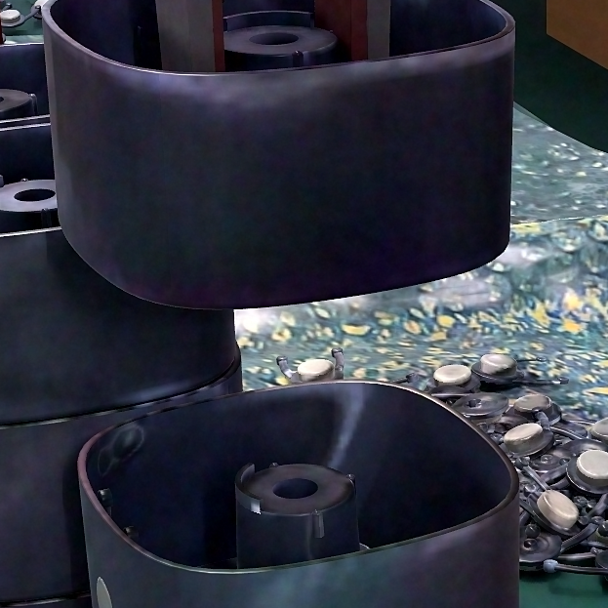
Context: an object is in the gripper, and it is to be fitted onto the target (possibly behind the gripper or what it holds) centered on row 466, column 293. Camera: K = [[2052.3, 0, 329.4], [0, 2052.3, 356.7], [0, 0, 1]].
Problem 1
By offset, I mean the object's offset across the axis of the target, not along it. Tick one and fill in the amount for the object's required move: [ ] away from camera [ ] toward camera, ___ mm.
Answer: Toward camera, 5 mm
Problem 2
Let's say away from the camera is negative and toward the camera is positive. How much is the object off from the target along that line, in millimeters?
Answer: -5 mm
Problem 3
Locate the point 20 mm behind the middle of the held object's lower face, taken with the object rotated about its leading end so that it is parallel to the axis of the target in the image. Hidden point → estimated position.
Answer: (274, 130)
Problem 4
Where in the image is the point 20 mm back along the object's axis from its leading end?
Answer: (276, 130)
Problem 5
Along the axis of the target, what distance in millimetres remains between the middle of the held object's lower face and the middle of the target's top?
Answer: 49 mm
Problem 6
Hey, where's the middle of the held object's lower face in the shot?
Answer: (279, 230)
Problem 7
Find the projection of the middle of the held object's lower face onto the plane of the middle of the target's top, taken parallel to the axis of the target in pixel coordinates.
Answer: (291, 456)
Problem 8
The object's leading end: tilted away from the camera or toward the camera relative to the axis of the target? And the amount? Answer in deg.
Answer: 0.2° away
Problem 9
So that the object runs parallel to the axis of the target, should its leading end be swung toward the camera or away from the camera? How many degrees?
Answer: 0.2° toward
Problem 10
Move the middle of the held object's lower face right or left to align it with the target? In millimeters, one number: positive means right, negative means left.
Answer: 0
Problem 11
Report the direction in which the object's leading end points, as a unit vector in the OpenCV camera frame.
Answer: [0.02, 0.92, 0.38]
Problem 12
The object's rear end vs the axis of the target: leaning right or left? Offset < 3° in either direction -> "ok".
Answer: ok
